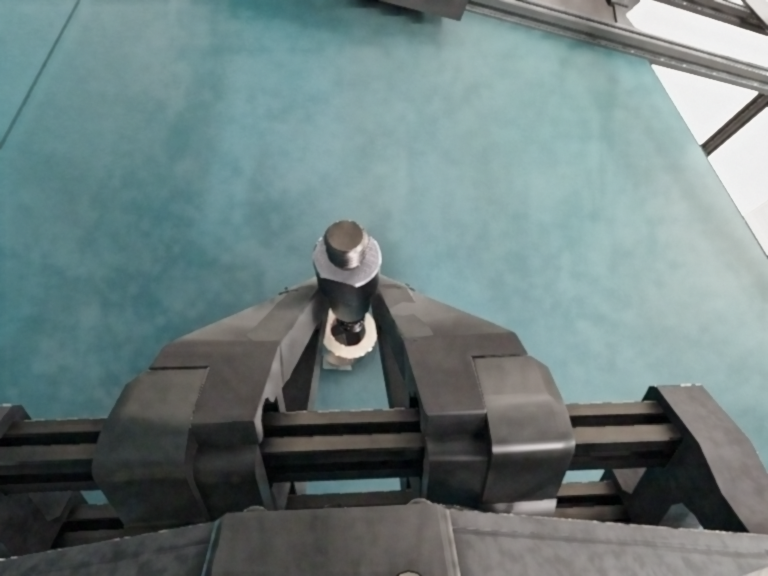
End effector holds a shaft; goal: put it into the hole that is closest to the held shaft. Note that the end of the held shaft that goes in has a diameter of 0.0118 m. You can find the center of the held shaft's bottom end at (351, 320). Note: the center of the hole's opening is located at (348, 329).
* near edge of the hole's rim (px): (341, 344)
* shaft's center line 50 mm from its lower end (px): (347, 264)
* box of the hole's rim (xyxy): [330, 313, 365, 346]
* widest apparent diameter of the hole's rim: 36 px
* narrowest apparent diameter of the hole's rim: 32 px
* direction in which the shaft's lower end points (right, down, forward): [-0.05, 0.41, 0.91]
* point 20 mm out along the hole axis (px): (358, 307)
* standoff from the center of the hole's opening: 8 mm
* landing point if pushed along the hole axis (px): (347, 329)
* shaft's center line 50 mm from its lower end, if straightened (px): (383, 250)
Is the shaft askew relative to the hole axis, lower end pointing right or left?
right
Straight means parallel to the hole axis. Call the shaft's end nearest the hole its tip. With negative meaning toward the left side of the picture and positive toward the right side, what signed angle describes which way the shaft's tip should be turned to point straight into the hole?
-9°
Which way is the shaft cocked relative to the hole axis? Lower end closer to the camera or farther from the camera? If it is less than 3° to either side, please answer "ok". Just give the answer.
farther
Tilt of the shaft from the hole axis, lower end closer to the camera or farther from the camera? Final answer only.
farther
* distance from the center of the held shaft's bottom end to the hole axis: 0 mm
